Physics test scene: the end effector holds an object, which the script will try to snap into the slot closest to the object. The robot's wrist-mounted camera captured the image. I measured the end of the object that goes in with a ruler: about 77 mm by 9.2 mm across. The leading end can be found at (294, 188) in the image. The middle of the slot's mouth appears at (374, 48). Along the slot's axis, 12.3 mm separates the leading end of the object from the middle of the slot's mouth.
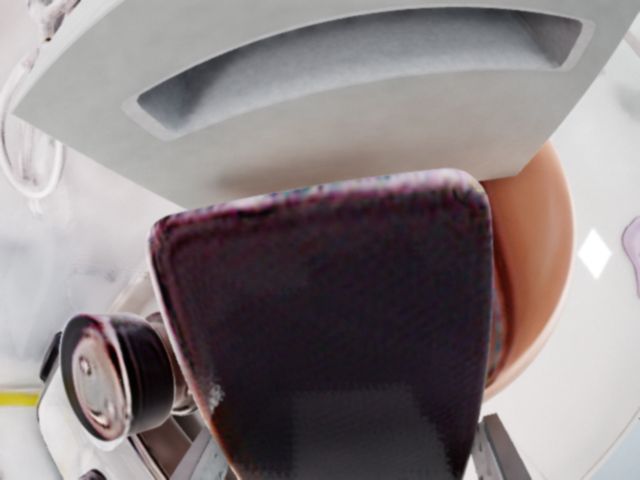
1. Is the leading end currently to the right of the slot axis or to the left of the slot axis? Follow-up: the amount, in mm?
left, 18 mm
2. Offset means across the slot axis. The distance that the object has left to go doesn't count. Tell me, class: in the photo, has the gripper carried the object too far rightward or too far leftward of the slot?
It has carried it too far leftward.
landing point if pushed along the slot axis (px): (289, 138)
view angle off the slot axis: 40°
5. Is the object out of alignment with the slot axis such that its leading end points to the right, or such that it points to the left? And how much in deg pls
0°
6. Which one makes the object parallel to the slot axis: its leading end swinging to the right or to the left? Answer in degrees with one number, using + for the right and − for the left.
0
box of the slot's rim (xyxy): [131, 21, 586, 136]
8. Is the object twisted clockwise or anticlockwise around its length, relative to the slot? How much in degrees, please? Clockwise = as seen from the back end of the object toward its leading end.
clockwise, 3°
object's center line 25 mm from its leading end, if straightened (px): (308, 316)
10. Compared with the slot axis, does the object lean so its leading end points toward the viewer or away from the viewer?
toward
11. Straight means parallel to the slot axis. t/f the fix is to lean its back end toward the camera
true
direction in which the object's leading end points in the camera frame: [-0.16, -0.98, -0.15]
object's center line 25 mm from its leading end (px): (314, 306)
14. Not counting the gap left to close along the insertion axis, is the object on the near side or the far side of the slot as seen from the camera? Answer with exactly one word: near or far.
far
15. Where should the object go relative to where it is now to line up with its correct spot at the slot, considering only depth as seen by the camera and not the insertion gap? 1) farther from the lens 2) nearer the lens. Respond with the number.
2
